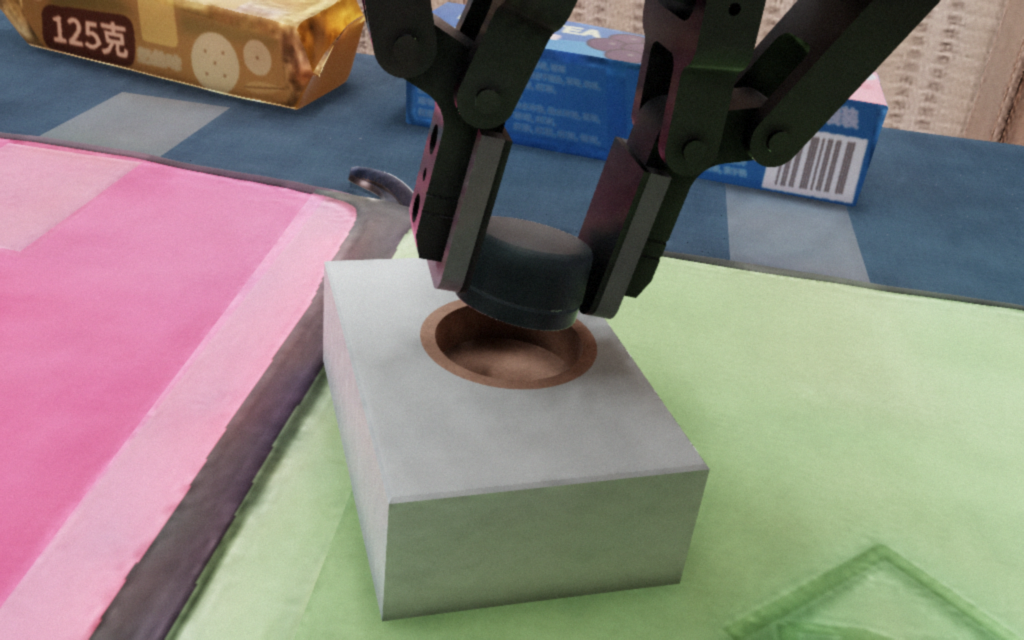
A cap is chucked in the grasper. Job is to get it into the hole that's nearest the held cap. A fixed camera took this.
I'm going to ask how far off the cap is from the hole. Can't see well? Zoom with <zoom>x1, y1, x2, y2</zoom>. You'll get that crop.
<zoom>330, 140, 630, 440</zoom>
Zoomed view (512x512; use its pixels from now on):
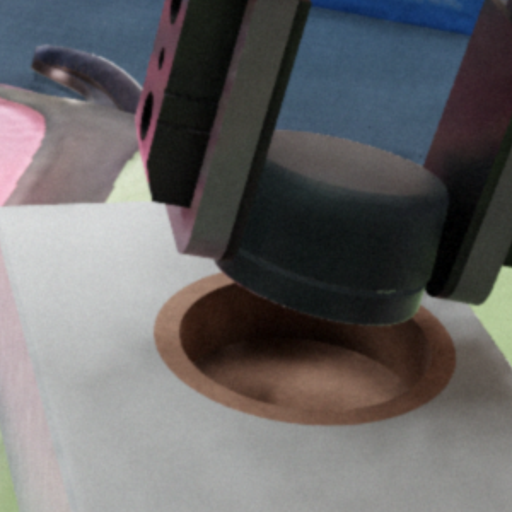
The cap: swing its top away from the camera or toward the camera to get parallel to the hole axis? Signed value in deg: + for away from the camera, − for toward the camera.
-11
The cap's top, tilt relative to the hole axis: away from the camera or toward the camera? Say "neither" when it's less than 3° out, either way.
away
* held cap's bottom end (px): (314, 284)
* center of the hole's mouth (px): (305, 339)
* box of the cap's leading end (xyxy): [210, 244, 417, 328]
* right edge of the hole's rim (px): (431, 354)
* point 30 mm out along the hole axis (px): (329, 143)
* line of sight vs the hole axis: 59°
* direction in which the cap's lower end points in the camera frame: [-0.24, 0.92, 0.32]
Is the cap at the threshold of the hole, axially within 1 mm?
no
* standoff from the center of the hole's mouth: 8.6 mm
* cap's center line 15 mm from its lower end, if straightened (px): (326, 186)
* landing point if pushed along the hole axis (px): (308, 337)
